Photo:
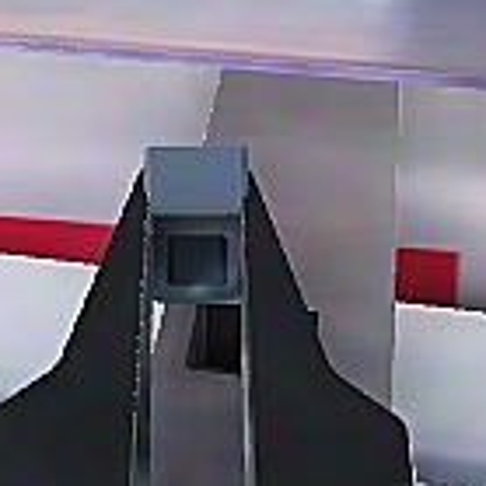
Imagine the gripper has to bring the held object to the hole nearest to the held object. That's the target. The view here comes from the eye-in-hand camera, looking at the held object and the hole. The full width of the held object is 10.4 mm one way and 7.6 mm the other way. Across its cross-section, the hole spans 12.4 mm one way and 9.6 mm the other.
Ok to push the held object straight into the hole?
Not yet. Tilt the held object's back end 18.6° away from the camera, pivoting on its leading end. Roll it 8.9° clockwise, as seen from its back end. Shift the held object 6.3 mm right and 1.0 mm away from the camera. Then slide it straight in.
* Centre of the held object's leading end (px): (197, 273)
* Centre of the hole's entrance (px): (253, 339)
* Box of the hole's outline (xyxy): [193, 303, 310, 379]
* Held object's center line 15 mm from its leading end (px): (196, 202)
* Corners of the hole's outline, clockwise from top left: (205, 303), (310, 315), (303, 379), (193, 365)
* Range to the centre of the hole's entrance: 15.4 cm
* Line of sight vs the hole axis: 43.7°
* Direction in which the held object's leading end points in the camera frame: [0.03, 0.68, 0.74]
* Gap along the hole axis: 10.9 mm
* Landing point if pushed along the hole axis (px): (198, 345)
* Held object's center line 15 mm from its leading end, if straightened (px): (197, 166)
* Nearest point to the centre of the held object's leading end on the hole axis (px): (255, 268)
